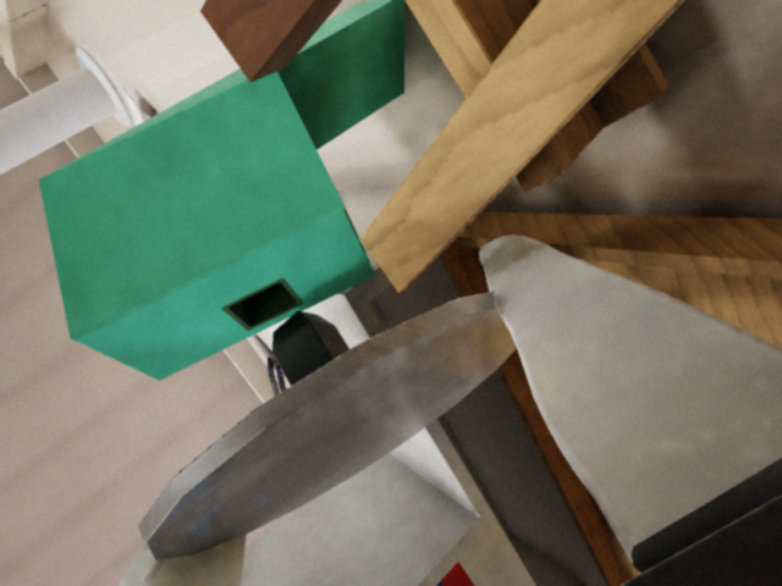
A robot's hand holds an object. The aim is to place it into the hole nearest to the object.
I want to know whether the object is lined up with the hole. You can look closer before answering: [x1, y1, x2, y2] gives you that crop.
[150, 250, 400, 500]
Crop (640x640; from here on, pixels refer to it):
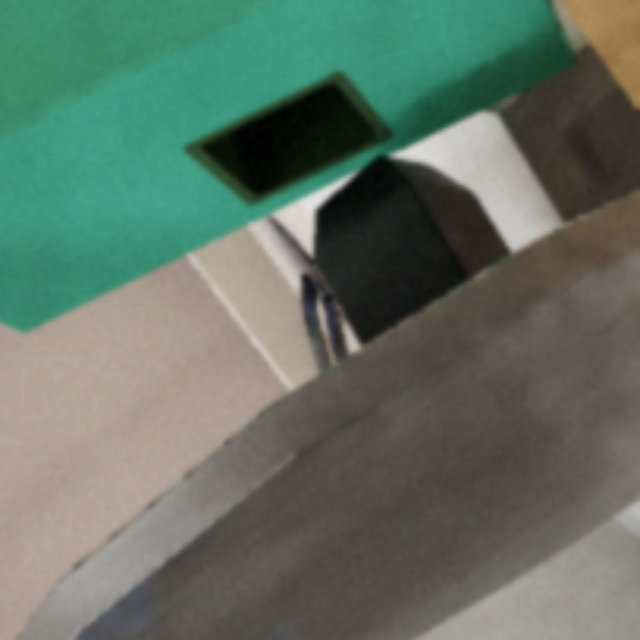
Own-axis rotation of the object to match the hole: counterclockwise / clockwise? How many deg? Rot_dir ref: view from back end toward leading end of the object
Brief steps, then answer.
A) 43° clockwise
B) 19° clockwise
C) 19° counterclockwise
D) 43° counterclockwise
Across its leading end, its midline runs from [333, 217] to [408, 153]
Matched to the hole, that would run from [325, 214] to [415, 156]
So it's rolled about 19° counterclockwise
So: B
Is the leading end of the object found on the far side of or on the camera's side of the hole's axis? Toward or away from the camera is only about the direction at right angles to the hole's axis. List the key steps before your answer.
Leading end at [370, 185], hole at [294, 141]
Gap along the axis ≈ 3.2 mm
Pushed straight in, it lands at [357, 151]
Its miss has a component of 31.4 px away from the camera
Scale that way ≈ 6.29 px/mm
Offset = 31.4 / 6.29 = 5.0 mm
So: Far side
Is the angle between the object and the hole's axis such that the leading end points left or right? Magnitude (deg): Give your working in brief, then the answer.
Leading end at [370, 185]
20 mm back along its center line: [502, 404]
If it were straight, that would be at [465, 418]
The difference has a component of 40.3 px right
At about 14.18 px/mm, that's 40.3 / 14.18 = 2.8 mm
Its back end leans asin(2.8 / 20) = 8° that way, so its leading end points left
So: 8° left
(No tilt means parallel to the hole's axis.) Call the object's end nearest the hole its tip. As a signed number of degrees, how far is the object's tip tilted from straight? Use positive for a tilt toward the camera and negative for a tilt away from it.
+3°
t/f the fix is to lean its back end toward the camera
true
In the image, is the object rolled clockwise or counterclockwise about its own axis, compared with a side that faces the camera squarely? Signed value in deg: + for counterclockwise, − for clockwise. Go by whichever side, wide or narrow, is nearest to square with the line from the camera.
+25
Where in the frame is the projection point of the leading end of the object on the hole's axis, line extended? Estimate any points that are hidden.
[307, 177]
